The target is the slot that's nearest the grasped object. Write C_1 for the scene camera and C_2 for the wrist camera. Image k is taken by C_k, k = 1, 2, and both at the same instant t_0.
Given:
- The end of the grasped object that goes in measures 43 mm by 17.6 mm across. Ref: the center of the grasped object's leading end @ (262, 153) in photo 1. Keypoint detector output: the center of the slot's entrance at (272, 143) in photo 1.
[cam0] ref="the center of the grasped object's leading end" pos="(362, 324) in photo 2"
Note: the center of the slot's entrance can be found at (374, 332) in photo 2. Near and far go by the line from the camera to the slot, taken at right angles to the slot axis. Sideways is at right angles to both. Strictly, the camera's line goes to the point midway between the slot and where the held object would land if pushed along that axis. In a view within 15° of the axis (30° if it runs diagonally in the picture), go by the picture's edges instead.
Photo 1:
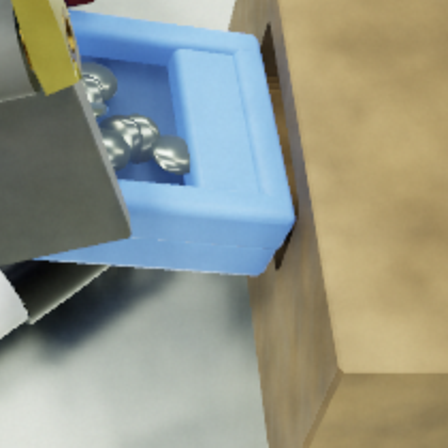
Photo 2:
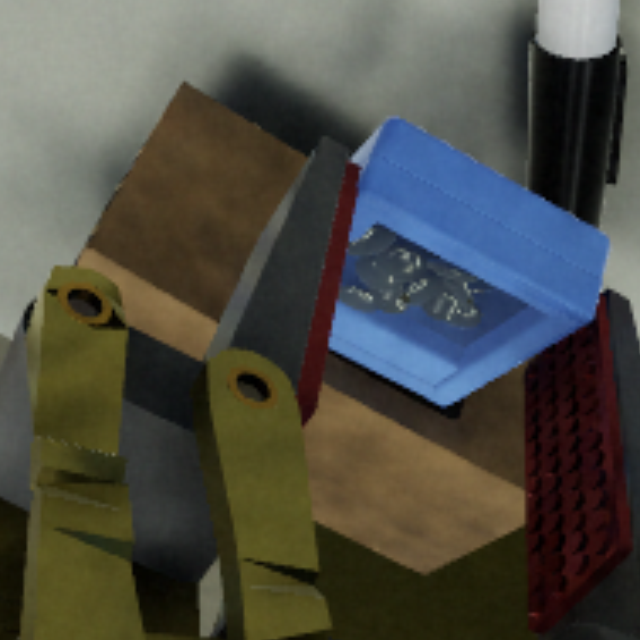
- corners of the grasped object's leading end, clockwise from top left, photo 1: (259, 32), (299, 221), (265, 281), (230, 94)
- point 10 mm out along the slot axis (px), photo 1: (217, 141)
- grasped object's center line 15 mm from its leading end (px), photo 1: (180, 144)
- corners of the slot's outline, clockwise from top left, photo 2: (293, 238), (479, 347), (457, 424), (260, 314)
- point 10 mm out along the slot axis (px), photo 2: (399, 311)
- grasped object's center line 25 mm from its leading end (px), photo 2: (416, 279)
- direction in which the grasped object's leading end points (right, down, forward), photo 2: [-0.49, 0.43, 0.76]
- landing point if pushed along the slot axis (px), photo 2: (355, 329)
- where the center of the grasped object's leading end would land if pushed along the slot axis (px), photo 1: (277, 153)
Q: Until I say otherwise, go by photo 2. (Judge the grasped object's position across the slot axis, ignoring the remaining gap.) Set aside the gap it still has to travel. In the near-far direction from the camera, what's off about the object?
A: It's too near the camera.
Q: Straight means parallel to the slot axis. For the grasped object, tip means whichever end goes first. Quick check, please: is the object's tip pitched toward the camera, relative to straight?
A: No
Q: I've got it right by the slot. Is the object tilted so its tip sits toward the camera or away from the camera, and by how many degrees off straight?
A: Tip away from the camera, 8°
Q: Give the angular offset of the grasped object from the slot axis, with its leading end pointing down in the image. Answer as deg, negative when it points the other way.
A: -1
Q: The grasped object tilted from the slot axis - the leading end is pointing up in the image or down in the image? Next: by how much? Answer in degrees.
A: 1 deg up
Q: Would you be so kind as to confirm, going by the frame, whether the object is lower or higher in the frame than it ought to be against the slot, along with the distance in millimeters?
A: Higher, 2.8 mm
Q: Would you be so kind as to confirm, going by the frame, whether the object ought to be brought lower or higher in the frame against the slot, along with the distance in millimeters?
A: Lower, 2.8 mm
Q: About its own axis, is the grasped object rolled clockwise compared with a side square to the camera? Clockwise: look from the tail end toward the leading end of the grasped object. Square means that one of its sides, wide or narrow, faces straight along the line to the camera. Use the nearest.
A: no
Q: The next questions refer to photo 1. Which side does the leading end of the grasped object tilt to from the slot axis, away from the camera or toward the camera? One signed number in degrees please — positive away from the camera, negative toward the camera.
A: 7
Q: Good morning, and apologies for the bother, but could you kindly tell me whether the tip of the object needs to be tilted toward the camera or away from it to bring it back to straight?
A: Toward
